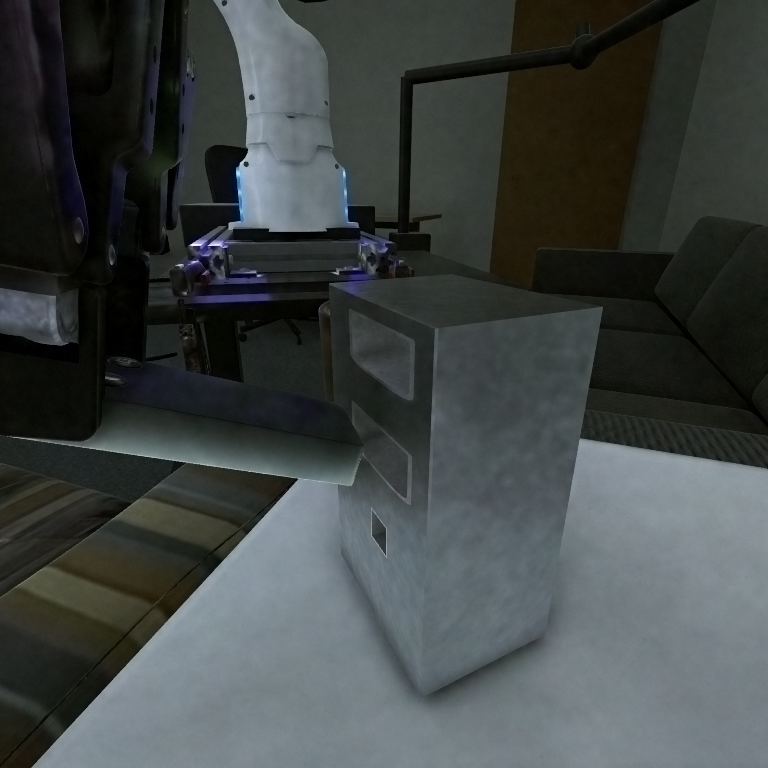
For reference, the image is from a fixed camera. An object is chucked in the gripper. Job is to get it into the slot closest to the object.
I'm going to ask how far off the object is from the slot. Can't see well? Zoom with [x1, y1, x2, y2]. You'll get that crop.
[40, 260, 470, 690]
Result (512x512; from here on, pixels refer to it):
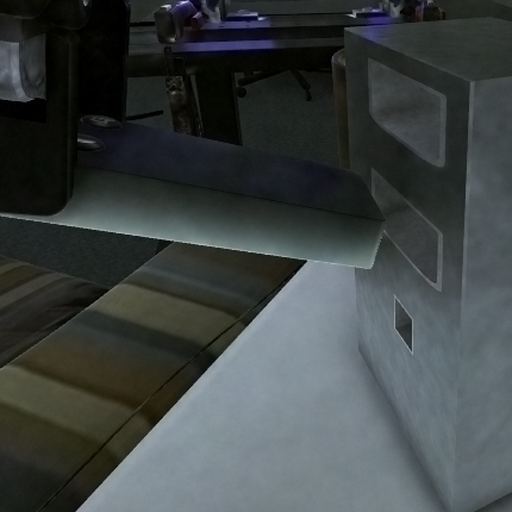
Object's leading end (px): (364, 217)
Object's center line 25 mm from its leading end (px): (275, 201)
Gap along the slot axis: 0.9 cm

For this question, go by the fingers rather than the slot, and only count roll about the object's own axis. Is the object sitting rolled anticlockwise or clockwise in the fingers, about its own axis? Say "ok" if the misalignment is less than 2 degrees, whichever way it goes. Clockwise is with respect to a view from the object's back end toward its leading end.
Anticlockwise
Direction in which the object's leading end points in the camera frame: [0.92, 0.21, 0.34]
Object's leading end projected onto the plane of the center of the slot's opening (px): (394, 210)
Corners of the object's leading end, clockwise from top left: (359, 170), (388, 222), (371, 276), (346, 214)

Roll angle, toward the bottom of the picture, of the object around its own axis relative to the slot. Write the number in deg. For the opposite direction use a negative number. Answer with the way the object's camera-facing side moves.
-2

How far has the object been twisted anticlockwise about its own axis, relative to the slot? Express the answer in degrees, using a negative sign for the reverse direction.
2

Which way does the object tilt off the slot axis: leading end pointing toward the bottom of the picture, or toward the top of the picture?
Down
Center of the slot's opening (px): (402, 225)
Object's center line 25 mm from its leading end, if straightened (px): (275, 238)

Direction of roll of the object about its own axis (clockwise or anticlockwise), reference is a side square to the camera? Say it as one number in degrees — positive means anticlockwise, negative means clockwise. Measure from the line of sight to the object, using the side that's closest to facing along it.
-21

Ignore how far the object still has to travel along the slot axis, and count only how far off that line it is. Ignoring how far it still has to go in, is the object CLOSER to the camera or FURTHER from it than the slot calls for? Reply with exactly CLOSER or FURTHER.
FURTHER
